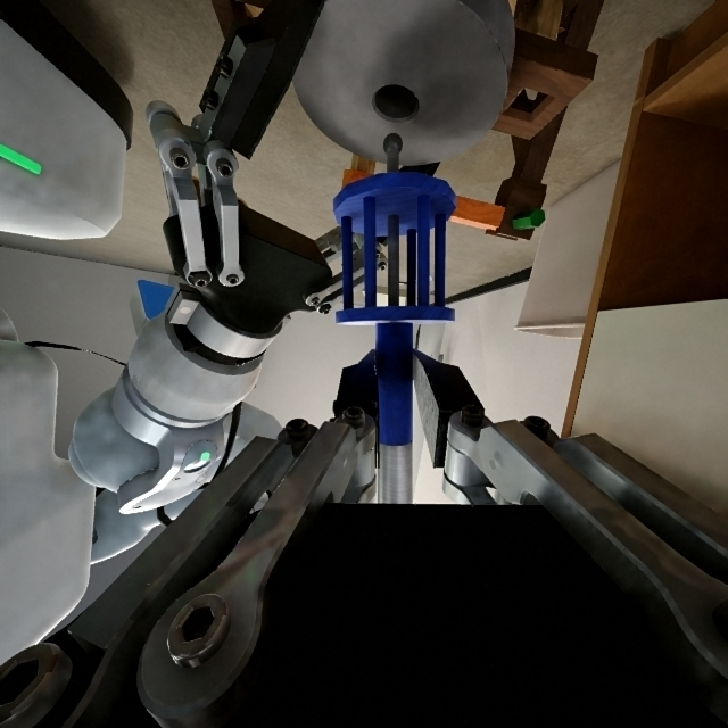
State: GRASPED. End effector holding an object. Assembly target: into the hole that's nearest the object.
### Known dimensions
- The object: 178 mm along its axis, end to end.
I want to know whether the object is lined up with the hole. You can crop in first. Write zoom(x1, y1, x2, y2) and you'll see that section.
zoom(310, 60, 460, 210)
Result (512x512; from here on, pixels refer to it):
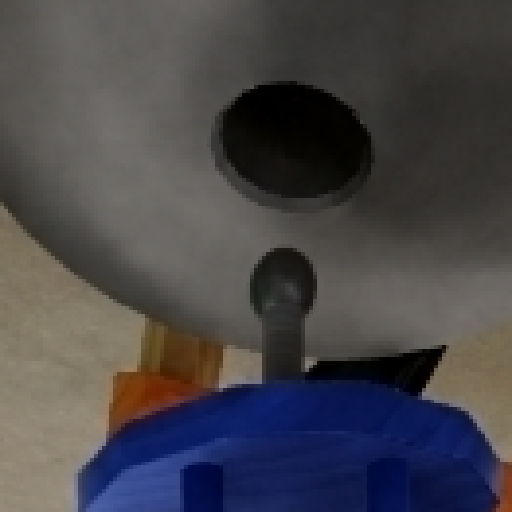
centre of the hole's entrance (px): (291, 152)
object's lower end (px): (282, 253)
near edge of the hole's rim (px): (301, 88)
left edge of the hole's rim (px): (215, 138)
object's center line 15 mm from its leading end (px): (283, 386)
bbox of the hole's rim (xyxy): [216, 86, 368, 208]
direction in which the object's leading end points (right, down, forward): [-0.02, -1.00, -0.10]
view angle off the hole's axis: 54°
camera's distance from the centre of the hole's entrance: 15.4 cm
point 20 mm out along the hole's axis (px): (262, 335)
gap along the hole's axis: 8.2 mm
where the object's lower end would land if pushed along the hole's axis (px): (294, 180)
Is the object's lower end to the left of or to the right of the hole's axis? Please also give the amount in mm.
right, 0.8 mm
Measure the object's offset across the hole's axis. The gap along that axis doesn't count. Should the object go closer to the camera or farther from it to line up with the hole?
Closer
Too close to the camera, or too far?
Too far.
